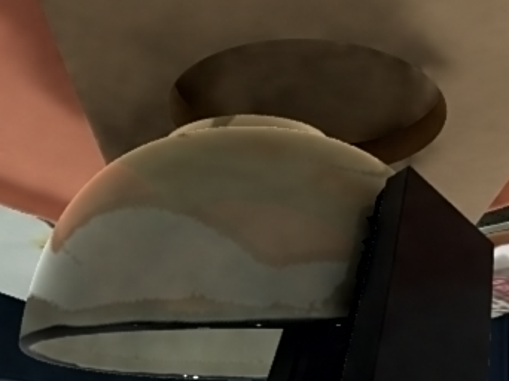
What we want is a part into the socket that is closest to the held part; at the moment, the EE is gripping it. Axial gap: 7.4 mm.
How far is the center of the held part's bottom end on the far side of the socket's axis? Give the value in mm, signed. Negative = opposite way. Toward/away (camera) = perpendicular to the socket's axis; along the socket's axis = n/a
6.2

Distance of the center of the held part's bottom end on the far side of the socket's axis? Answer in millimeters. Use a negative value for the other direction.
6.2

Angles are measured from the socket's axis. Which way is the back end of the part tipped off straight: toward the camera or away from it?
The back end is tipped away from the camera.

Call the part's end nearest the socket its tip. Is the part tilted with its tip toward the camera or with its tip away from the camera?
It's tilted 3.7° with its tip toward the camera.

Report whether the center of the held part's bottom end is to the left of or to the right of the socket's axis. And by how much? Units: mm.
Left, 15.9 mm

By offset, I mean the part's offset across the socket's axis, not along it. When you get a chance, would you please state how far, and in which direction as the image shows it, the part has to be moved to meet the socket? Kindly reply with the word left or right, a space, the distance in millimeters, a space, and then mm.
right 15.9 mm

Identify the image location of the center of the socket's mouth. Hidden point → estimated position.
(307, 117)

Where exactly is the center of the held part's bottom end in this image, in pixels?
(246, 149)

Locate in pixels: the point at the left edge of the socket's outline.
(168, 110)

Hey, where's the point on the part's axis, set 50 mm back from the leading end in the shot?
(248, 330)

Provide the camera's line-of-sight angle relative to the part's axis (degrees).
67.7°

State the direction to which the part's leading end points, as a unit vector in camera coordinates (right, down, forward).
[-0.02, -0.94, 0.35]

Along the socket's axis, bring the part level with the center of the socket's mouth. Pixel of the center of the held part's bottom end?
(248, 125)

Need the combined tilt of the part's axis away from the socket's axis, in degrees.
5.5°
